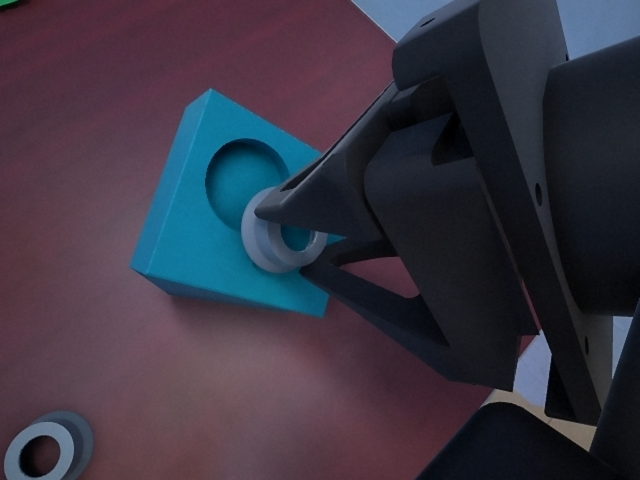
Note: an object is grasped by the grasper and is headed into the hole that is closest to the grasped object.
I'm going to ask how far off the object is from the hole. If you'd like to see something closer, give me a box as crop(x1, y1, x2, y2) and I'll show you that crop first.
crop(50, 40, 370, 360)
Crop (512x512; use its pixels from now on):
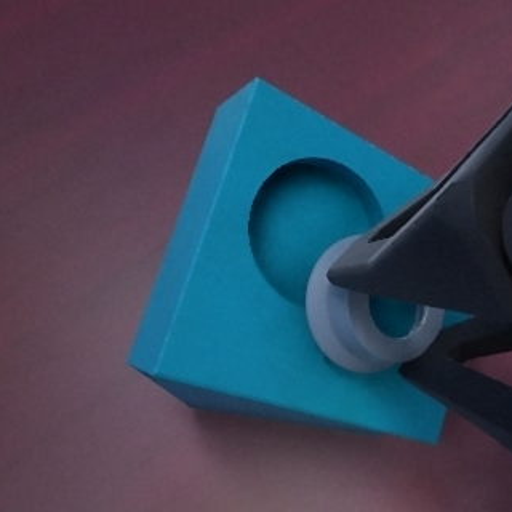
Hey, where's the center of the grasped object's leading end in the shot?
(367, 303)
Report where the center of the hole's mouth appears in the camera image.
(323, 234)
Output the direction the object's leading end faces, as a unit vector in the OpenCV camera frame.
[-0.63, 0.00, 0.78]
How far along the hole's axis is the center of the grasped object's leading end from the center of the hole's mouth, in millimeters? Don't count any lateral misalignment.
3 mm
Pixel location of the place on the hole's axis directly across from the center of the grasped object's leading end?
(328, 233)
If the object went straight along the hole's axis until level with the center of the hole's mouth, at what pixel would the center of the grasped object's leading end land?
(361, 303)
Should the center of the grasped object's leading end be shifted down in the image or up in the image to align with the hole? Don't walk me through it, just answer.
Up
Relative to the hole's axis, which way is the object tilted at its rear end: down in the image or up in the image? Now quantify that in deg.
2° up
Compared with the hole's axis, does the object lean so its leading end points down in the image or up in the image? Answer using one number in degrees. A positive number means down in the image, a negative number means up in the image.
2
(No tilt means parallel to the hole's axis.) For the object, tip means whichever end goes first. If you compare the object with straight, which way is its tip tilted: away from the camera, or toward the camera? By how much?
Toward the camera, 2 degrees
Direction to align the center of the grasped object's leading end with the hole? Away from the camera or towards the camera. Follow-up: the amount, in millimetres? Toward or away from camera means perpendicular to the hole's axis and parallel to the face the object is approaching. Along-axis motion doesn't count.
10 mm towards
